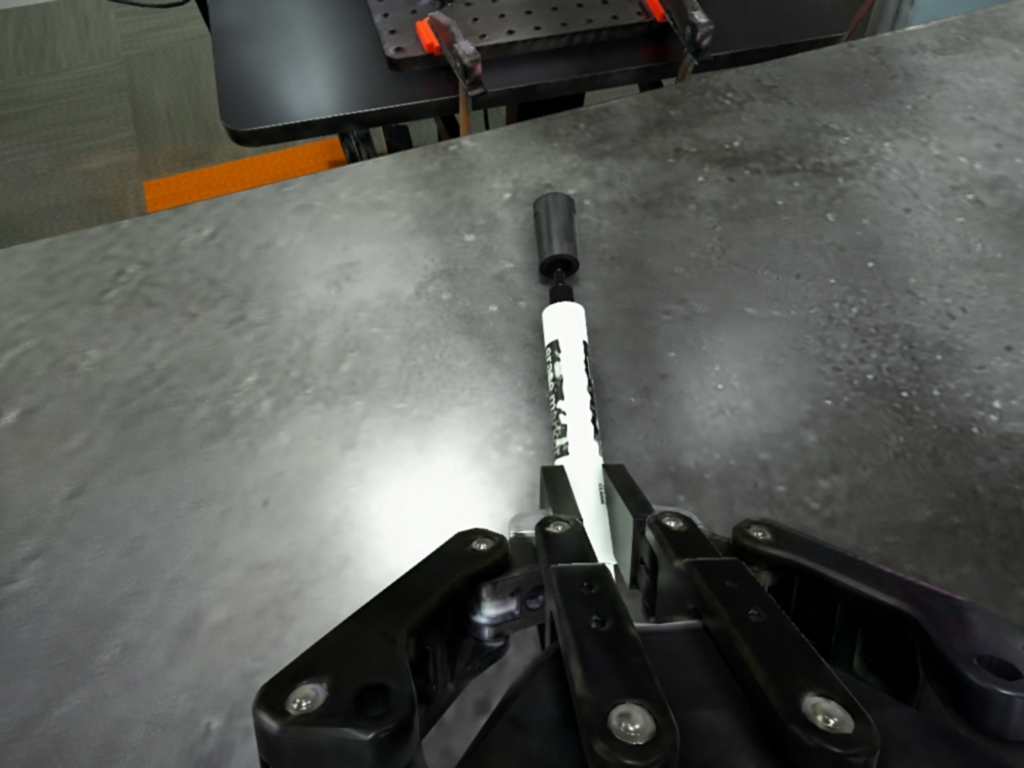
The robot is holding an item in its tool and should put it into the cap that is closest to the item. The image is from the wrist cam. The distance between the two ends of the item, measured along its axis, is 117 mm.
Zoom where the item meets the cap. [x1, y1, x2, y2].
[510, 250, 610, 350]
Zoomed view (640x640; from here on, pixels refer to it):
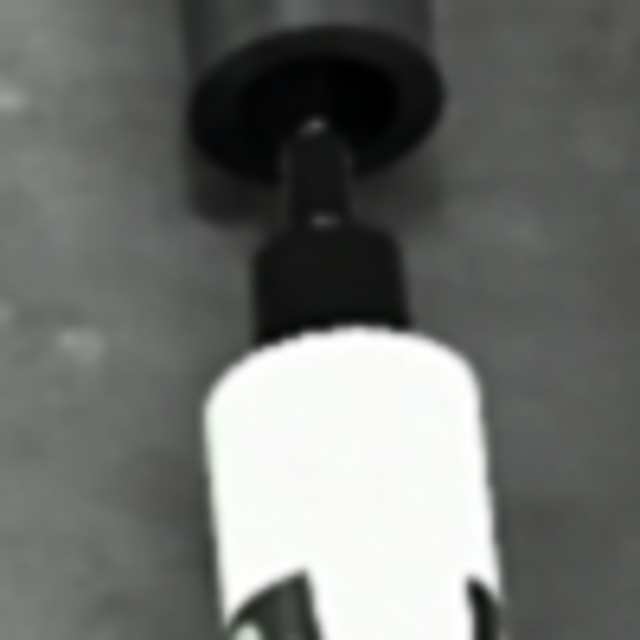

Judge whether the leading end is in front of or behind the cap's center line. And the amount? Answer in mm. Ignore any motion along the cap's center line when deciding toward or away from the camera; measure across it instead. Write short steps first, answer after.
Leading end at x=311, y=122, cap at x=316, y=108
Gap along the axis ≈ 2.2 mm
Pushed straight in, it lands at x=308, y=93
Its miss has a component of 16.1 px toward the viewer
Scale that way ≈ 10.06 px/mm
Offset = 16.1 / 10.06 = 1.6 mm
Answer: 1.6 mm in front
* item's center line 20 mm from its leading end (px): x=339, y=394
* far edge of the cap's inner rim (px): x=321, y=160
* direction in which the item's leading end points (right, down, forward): [-0.04, -0.90, 0.43]
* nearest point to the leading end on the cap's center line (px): x=318, y=137
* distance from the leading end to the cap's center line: 1.7 mm
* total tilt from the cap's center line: 0 degrees
